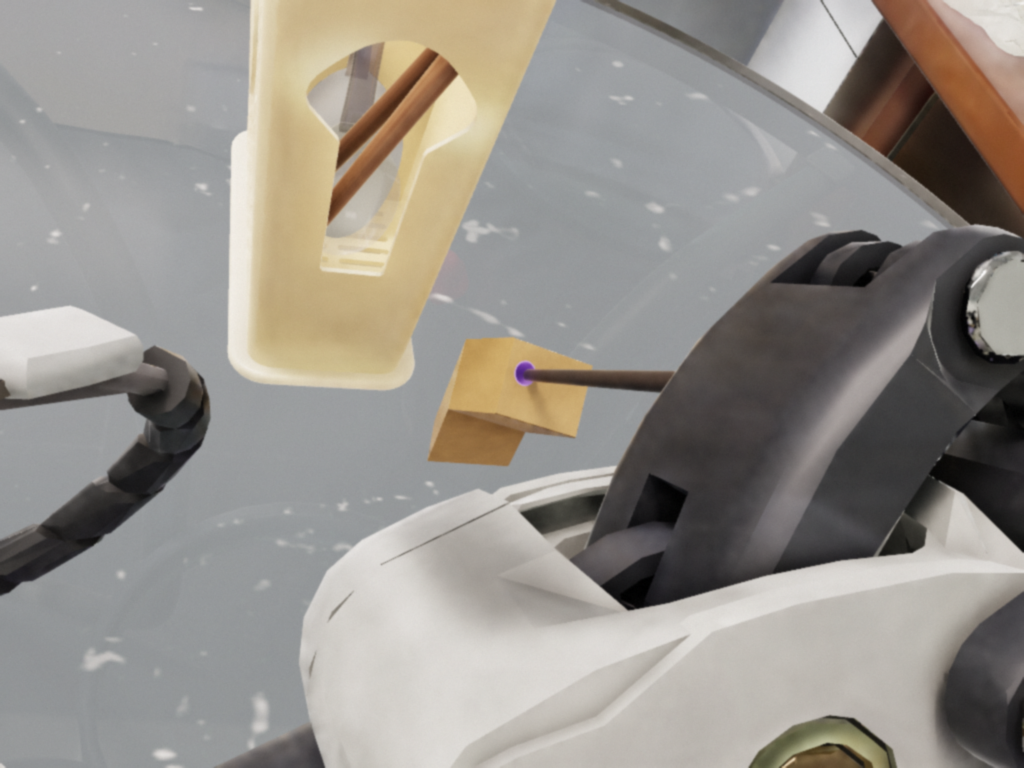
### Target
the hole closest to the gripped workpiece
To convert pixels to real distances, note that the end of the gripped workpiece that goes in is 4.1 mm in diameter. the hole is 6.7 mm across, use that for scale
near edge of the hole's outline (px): (515, 373)
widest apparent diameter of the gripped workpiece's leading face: 12 px
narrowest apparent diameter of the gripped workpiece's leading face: 11 px
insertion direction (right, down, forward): [-0.52, -0.02, 0.85]
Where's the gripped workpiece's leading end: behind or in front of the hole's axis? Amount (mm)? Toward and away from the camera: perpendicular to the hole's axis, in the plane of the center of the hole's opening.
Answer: behind, 0.6 mm
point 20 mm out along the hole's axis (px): (563, 374)
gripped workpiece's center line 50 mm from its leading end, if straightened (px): (633, 377)
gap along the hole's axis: 0.1 mm
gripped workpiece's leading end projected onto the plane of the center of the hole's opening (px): (526, 375)
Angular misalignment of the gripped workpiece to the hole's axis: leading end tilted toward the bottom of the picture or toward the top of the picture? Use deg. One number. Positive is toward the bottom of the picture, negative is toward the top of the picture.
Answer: -0.7
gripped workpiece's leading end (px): (527, 375)
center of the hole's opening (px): (525, 373)
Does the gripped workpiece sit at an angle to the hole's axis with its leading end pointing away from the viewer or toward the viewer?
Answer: away
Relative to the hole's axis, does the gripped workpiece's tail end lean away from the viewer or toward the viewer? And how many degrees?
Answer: toward, 2.6°
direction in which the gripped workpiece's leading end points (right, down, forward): [-0.48, -0.03, 0.88]
